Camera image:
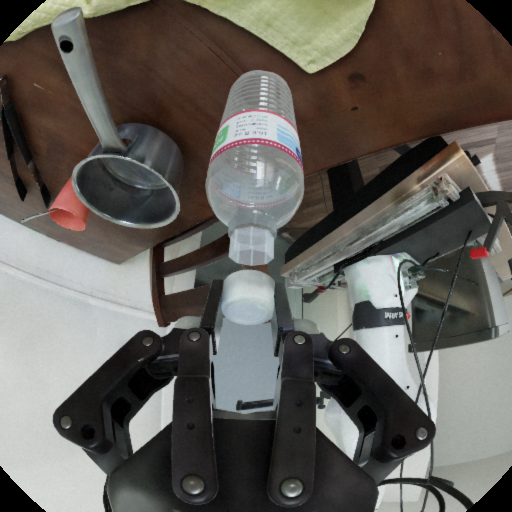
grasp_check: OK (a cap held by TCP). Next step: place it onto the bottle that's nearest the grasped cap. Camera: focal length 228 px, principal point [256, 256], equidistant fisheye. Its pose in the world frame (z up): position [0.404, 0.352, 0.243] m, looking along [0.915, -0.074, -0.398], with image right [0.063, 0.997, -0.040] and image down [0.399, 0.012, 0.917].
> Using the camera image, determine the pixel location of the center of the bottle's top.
[250, 257]
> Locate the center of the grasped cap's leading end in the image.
[249, 287]
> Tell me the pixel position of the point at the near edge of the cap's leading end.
[250, 269]
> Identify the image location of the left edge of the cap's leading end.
[223, 286]
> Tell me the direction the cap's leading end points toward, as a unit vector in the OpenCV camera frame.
[0.01, -0.68, 0.73]
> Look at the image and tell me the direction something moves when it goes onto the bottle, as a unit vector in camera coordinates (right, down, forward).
[0.04, -0.92, 0.40]
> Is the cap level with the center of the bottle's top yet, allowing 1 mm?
no
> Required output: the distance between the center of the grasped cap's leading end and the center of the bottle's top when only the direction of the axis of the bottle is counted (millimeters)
14 mm
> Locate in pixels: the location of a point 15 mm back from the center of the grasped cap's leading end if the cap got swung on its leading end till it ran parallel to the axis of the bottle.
[248, 313]
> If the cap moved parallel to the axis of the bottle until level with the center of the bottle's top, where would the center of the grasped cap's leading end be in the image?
[250, 264]
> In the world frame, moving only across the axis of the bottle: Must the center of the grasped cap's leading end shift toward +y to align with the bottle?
yes
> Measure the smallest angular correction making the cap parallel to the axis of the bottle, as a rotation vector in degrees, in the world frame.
[3, 23, 0]
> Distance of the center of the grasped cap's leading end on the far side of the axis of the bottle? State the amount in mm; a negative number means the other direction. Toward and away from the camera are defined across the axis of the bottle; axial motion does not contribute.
9
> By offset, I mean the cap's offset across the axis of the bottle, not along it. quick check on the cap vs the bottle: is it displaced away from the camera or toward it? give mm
away from the camera, 9 mm
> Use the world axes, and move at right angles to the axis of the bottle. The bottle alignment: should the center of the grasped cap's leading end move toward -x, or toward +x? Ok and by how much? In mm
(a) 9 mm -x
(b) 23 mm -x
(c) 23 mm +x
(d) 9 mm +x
a
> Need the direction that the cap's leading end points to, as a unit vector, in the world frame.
[0.39, -0.05, -0.92]
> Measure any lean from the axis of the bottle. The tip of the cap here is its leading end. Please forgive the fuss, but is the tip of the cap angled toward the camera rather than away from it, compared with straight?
No
